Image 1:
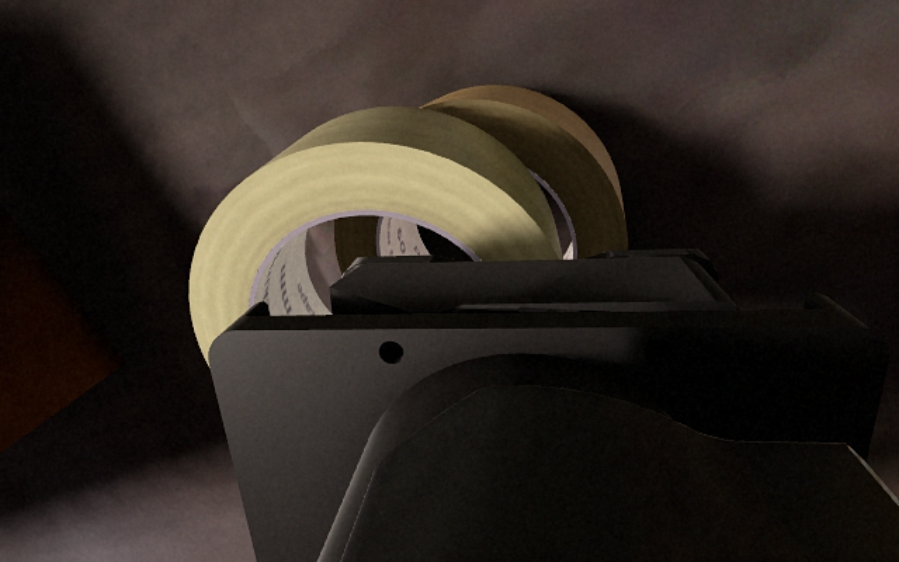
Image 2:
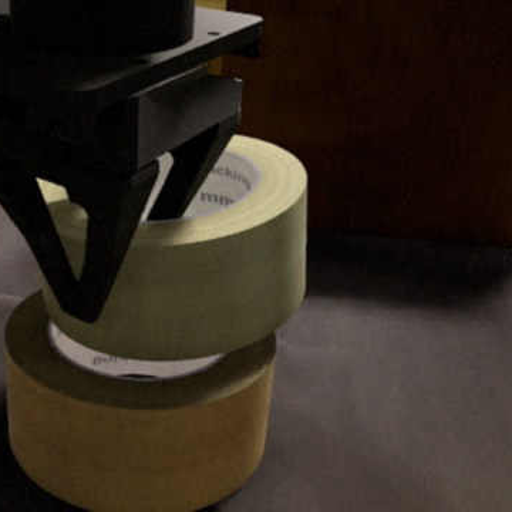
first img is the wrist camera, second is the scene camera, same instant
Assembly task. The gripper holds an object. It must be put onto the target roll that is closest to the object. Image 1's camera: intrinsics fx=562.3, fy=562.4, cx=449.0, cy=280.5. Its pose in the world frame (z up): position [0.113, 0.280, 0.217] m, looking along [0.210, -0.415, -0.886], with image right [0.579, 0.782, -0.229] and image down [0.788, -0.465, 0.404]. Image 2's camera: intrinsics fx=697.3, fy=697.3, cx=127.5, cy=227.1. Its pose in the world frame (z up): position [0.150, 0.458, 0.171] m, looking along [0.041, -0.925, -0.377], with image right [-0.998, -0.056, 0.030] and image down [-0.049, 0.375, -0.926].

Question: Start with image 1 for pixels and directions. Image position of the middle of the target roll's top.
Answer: (472, 254)
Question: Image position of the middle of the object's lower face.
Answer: (404, 264)
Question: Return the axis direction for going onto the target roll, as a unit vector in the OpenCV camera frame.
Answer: [0.23, -0.40, 0.89]
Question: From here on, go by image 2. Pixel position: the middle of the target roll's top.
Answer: (140, 326)
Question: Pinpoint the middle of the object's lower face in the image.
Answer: (172, 280)
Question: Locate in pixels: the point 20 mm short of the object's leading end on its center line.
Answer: (169, 240)
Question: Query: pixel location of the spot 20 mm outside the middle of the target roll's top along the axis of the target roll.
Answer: (142, 283)
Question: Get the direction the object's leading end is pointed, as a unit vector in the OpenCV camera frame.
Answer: [0.10, 0.89, 0.45]
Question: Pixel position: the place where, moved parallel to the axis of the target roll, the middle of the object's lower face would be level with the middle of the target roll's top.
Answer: (171, 306)
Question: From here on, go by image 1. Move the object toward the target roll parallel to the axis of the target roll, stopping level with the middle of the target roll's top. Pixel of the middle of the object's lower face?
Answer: (414, 251)
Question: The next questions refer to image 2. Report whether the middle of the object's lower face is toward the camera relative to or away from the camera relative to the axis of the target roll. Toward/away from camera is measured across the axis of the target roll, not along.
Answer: away
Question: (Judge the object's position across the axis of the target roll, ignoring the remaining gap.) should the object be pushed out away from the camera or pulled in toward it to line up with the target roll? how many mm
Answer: pulled in toward the camera, 19.1 mm
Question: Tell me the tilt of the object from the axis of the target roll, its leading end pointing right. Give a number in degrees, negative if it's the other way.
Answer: 7
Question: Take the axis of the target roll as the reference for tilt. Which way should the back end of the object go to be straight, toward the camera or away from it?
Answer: Away from the camera, by 5°.
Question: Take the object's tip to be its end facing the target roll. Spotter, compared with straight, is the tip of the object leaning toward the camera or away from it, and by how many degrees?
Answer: Away from the camera, 5°
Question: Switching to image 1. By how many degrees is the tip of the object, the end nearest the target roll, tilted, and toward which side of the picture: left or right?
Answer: 8° to the left
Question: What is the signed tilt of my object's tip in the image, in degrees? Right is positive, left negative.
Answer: -8°
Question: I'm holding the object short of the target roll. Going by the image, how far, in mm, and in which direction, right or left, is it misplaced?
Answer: 22.9 mm, left
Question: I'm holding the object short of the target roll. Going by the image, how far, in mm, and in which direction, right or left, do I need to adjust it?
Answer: 22.9 mm, right
